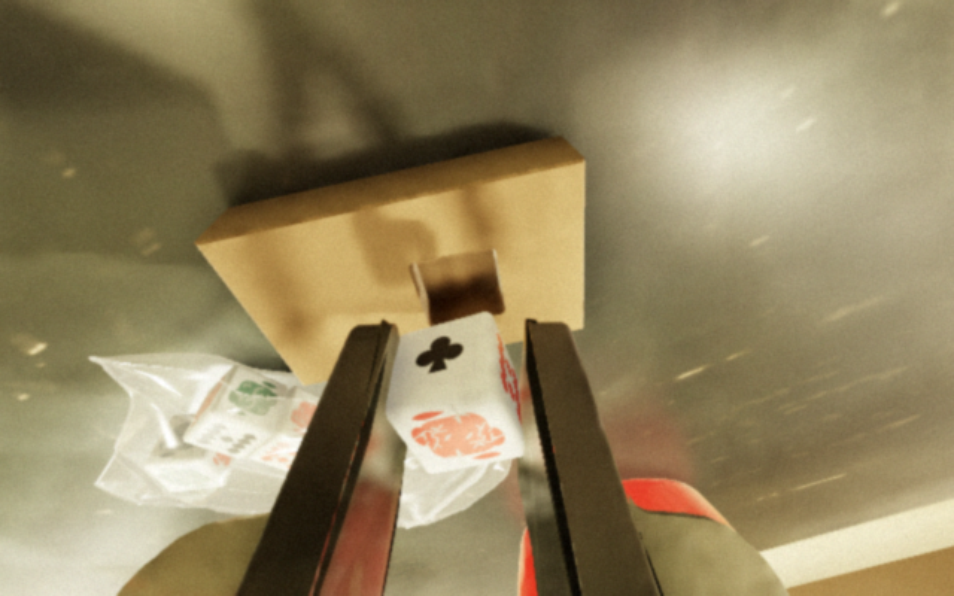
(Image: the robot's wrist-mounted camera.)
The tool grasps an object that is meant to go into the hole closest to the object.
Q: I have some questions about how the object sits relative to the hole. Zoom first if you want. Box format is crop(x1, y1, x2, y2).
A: crop(330, 190, 620, 480)
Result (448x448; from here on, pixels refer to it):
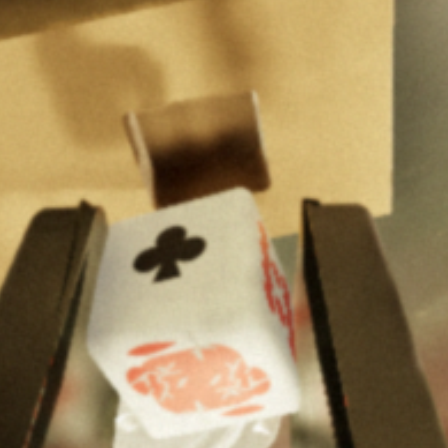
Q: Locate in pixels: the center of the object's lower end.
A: (202, 255)
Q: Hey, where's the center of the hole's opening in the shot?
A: (201, 154)
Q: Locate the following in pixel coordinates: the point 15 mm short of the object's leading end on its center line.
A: (196, 372)
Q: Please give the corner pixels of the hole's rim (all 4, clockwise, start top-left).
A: (119, 114), (255, 85), (272, 189), (154, 213)
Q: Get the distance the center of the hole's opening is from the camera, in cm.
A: 7.6 cm
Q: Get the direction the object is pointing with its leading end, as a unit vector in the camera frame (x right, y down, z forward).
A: [0.00, -0.56, 0.83]
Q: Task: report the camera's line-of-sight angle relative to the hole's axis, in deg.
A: 37°
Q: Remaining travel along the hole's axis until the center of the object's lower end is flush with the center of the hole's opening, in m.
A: 0.0177 m
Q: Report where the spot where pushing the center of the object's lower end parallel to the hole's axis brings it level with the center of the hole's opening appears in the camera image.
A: (192, 157)
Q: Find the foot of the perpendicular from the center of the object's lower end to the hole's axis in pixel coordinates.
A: (213, 251)
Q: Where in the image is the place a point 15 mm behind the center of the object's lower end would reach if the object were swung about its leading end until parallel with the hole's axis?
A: (215, 379)
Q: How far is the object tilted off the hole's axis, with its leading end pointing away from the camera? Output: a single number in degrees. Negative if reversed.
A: +5
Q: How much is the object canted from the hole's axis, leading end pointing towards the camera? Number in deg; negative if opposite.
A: -5
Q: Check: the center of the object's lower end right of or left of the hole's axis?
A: Left
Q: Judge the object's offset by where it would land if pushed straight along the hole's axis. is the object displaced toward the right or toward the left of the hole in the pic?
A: toward the left
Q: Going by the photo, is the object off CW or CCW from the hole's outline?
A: It's off 9° CCW.
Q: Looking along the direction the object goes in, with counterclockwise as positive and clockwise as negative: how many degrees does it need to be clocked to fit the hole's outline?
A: -9°
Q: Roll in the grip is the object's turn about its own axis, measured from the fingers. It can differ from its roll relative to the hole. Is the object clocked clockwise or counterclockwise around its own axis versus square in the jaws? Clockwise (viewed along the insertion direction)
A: Counterclockwise
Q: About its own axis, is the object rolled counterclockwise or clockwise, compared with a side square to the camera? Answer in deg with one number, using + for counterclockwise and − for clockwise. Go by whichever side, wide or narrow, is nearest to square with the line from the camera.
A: +23
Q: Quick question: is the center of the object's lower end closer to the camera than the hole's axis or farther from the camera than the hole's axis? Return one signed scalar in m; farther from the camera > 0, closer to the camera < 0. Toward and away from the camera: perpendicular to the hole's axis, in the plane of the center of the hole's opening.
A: +0.0003
